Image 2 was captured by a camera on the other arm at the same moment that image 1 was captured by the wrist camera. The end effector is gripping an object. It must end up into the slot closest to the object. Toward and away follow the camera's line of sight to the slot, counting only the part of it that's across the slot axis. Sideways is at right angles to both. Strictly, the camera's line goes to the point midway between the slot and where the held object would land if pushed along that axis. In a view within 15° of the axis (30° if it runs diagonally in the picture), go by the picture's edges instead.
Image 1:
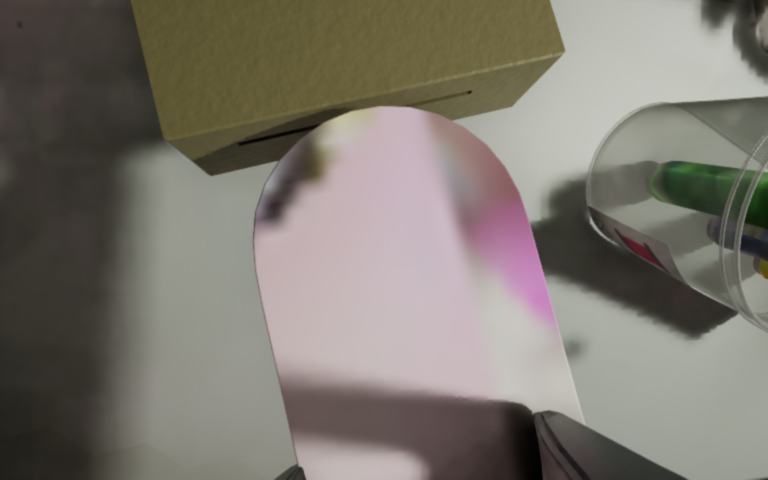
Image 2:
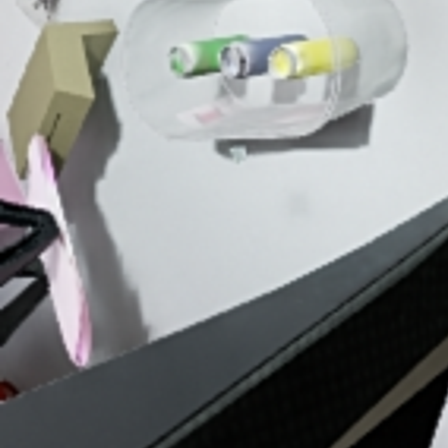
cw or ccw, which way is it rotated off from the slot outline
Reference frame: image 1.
ccw
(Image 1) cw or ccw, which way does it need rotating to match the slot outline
cw
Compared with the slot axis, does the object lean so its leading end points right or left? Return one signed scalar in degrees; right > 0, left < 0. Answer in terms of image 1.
1
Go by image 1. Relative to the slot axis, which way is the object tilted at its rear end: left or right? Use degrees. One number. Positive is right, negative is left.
-1
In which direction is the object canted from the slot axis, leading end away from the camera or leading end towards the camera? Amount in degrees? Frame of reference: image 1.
0°
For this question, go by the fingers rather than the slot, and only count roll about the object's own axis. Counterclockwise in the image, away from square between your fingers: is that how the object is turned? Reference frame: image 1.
No
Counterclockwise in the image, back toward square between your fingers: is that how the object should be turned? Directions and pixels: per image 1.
Yes
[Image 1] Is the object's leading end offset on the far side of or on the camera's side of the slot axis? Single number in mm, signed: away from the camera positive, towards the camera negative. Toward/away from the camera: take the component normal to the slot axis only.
-11.1
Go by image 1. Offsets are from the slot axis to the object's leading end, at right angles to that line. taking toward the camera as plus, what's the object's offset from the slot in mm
+11.1 mm
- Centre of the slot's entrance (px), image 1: (358, 117)
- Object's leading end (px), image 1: (357, 110)
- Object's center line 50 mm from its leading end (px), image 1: (429, 390)
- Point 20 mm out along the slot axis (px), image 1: (384, 211)
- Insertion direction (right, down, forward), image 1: [-0.26, -0.96, 0.07]
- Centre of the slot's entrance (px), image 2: (47, 142)
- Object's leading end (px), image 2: (31, 144)
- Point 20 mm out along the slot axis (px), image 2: (53, 171)
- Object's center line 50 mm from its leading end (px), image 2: (47, 221)
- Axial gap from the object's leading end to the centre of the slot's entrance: 2.8 mm
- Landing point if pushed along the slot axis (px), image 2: (30, 140)
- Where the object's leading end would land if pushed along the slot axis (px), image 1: (353, 95)
